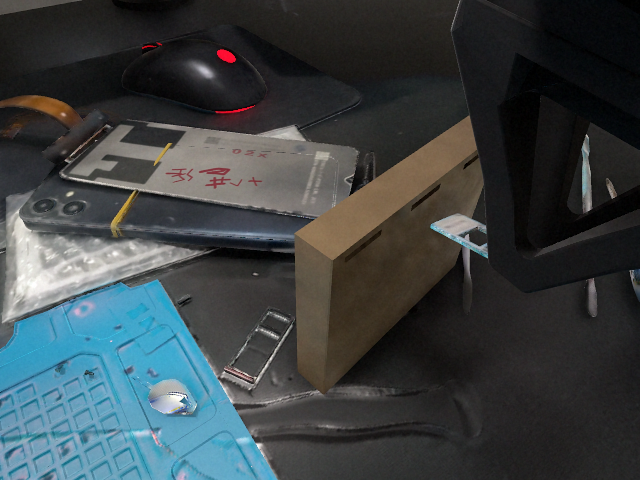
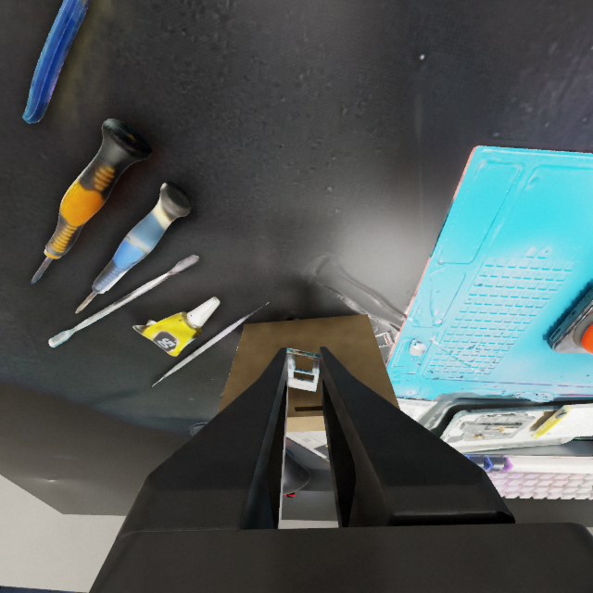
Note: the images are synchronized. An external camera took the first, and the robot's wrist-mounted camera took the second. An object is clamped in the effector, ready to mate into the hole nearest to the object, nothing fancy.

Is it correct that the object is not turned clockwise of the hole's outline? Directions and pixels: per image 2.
No
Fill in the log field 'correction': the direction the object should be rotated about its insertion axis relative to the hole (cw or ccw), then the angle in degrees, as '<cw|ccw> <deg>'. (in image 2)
ccw 10
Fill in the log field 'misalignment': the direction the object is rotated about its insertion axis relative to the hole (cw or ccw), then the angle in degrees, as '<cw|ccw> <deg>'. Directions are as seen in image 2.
cw 10
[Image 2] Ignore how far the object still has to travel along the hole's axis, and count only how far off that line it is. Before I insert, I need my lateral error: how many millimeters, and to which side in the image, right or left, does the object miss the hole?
2.3 mm, left
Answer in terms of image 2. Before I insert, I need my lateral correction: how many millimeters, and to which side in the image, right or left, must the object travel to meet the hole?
2.3 mm, right
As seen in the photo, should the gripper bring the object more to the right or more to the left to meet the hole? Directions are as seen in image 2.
It should bring it more to the right.
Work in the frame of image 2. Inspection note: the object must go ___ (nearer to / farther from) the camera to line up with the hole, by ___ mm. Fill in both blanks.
Nearer to, 8.8 mm
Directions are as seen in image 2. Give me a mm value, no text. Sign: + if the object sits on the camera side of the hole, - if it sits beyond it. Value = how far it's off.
-8.8
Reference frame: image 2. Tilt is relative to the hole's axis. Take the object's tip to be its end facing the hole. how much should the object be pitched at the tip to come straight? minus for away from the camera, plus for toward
+12°
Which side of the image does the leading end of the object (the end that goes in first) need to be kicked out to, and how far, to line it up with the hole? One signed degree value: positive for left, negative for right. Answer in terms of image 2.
-7°
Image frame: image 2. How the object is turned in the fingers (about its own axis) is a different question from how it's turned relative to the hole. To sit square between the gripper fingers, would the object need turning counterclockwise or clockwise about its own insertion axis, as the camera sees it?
Counterclockwise
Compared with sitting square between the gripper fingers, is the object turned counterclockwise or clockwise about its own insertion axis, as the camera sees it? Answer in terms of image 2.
Clockwise
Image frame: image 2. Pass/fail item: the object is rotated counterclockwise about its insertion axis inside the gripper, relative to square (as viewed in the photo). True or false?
False
